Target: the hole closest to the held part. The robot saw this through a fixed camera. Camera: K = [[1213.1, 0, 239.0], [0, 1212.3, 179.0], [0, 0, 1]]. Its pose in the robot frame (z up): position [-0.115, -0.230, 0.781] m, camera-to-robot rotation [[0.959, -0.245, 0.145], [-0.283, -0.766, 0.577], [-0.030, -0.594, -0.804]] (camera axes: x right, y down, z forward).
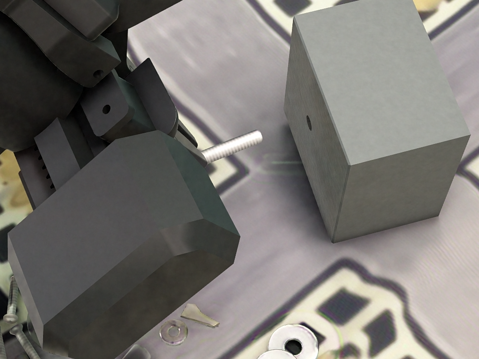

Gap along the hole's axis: 18.5 mm
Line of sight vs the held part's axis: 78.5°
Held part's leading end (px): [260, 135]
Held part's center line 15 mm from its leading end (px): [224, 149]
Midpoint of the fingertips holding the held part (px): [189, 160]

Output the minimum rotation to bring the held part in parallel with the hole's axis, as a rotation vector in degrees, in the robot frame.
[0, 3, -7]

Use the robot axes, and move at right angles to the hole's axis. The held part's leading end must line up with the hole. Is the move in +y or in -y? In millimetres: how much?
2.2 mm -y
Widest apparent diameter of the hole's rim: 16 px
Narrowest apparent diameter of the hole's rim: 3 px

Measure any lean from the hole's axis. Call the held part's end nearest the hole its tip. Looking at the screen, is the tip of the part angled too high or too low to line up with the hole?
Too high

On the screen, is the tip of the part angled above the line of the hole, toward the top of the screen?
Yes
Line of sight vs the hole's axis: 77.8°

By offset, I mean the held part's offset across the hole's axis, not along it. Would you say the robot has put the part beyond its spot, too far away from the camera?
Yes
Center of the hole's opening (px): [309, 123]
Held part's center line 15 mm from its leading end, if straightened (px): [222, 144]

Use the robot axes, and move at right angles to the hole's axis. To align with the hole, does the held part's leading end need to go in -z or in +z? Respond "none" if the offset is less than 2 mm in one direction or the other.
+z
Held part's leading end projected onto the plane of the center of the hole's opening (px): [307, 123]

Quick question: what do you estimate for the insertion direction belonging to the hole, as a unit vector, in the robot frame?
[1.00, 0.00, 0.00]
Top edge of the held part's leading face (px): [257, 128]
